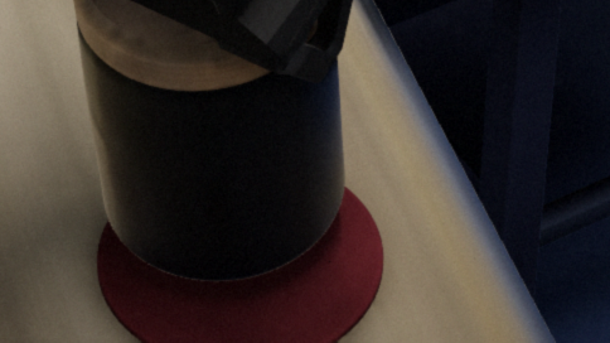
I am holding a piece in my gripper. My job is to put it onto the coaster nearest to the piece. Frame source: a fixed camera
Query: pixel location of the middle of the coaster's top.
[238, 254]

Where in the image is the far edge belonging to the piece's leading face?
[221, 94]

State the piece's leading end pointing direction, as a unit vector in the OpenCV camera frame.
[0.07, 0.66, 0.75]

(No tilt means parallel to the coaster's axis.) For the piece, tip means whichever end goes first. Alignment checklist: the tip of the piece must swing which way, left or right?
left

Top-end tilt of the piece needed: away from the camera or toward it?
The top end needs tilting 4° away from the camera.

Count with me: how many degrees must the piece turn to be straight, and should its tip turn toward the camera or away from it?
4 degrees, toward the camera.

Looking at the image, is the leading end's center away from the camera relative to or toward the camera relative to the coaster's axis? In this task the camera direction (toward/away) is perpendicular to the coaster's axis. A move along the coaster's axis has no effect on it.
Away

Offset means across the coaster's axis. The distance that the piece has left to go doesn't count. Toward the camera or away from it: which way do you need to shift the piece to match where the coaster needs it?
Toward
